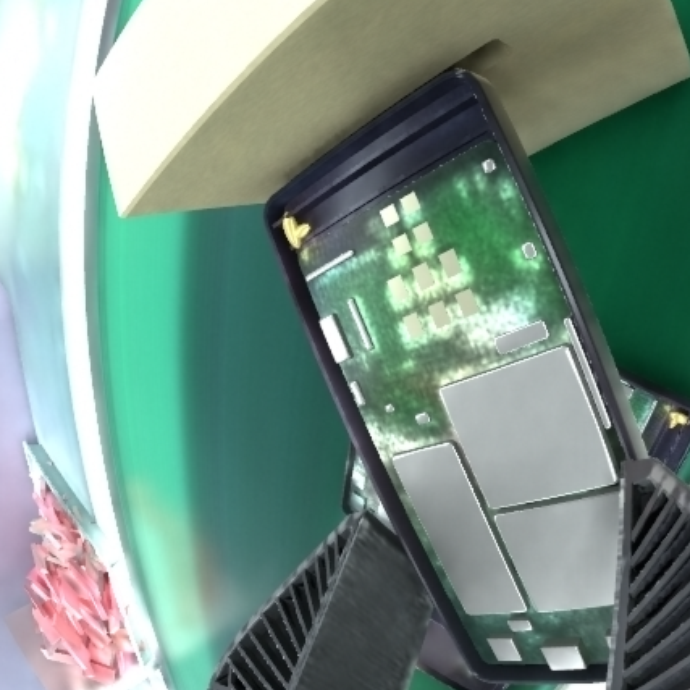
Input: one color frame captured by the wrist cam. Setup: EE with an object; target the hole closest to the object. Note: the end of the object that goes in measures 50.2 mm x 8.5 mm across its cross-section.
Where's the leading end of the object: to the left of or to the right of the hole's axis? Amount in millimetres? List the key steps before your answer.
Leading end at (359,140), hole at (391,118)
Gap along the axis ≈ 3.0 mm
Pushed straight in, it lands at (353,125)
Its miss has a component of 38.1 px to the left
Scale that way ≈ 5.61 px/mm
Offset = 38.1 / 5.61 = 6.8 mm
Answer: Left, 6.8 mm
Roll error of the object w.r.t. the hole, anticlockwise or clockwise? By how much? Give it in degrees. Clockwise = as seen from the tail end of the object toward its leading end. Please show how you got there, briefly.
Across its leading end, its midline runs from (275,201) to (470,66)
Matched to the hole, that would run from (278,201) to (467,65)
So it's rolled about 2° clockwise
Answer: Clockwise, 2 deg
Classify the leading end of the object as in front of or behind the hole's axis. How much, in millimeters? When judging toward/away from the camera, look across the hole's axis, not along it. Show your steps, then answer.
Leading end at (359,140), hole at (391,118)
Gap along the axis ≈ 3.0 mm
Pushed straight in, it lands at (353,125)
Its miss has a component of 8.6 px toward the viewer
Scale that way ≈ 2.02 px/mm
Offset = 8.6 / 2.02 = 4.3 mm
Answer: In front, 4.3 mm
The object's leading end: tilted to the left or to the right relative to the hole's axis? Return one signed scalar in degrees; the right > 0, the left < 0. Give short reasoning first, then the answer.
Leading end at (359,140)
50 mm back along its center line: (473,409)
If it were straight, that would be at (470,410)
The difference has a component of 3.4 px to the right
At about 5.97 px/mm, that's 3.4 / 5.97 = 0.6 mm
Its tail end leans asin(0.6 / 50) = 1° that way, so its leading end points to the left
Answer: -1
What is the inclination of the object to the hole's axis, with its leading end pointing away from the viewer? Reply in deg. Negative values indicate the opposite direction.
0
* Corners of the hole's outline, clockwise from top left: (287,182), (495,37), (518,50), (318,181)
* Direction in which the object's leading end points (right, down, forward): [-0.39, -0.92, 0.01]
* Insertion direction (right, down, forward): [-0.38, -0.92, 0.01]
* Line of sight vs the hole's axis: 69 deg
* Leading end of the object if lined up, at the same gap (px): (397,132)
